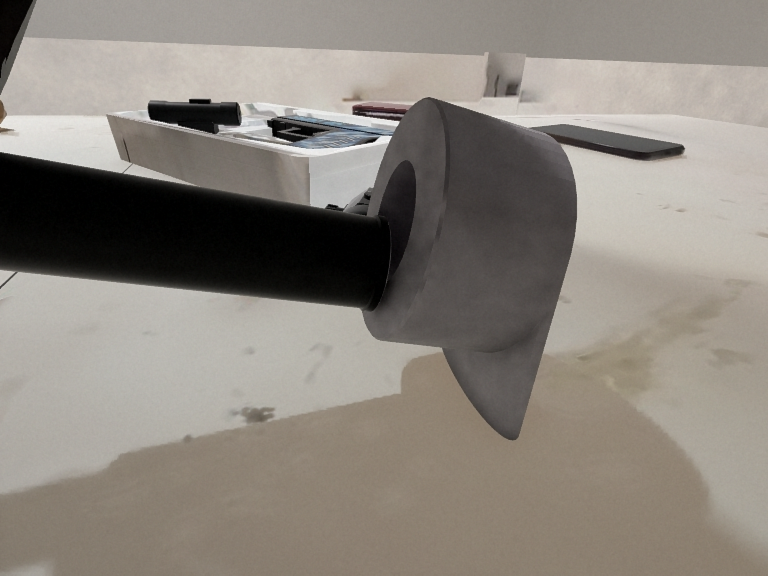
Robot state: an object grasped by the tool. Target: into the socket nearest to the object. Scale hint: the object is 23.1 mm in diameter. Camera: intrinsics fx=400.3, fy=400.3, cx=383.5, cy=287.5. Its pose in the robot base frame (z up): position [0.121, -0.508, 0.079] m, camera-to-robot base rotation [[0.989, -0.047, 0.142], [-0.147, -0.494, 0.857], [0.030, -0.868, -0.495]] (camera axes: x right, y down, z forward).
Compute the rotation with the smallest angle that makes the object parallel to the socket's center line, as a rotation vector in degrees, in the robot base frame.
[0, 2, 0]
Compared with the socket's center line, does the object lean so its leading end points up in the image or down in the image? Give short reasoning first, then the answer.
Leading end at [376, 264]
50 mm back along its center line: [144, 231]
If it were straight, that would be at [144, 224]
The difference has a component of 7.8 px down in the image
At about 4.87 px/mm, that's 7.8 / 4.87 = 1.6 mm
Its tail end leans asin(1.6 / 50) = 2° that way, so its leading end points up in the image
Answer: Up
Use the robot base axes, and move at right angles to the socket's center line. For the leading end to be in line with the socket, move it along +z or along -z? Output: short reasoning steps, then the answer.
Move down in the image ≈ -10.3 mm, along [-0.21, -0.36, -0.91]
Move farther from the camera ≈ -3.5 mm, along [-0.13, 0.93, -0.34]
z: -10.3 × -0.91 + -3.5 × -0.34 = 10.6 mm
Answer: +z
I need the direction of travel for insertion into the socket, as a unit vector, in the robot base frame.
[0.97, 0.04, -0.25]
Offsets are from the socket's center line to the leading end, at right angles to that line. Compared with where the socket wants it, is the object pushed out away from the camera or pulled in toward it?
Pushed out
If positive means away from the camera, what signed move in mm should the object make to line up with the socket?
-3.5 mm
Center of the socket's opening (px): [391, 222]
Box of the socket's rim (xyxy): [373, 160, 416, 282]
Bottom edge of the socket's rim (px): [380, 282]
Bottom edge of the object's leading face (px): [369, 311]
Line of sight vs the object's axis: 75°
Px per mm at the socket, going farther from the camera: 1.3
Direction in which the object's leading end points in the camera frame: [0.95, 0.12, 0.28]
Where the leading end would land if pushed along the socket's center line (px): [379, 264]
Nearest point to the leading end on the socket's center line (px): [388, 221]
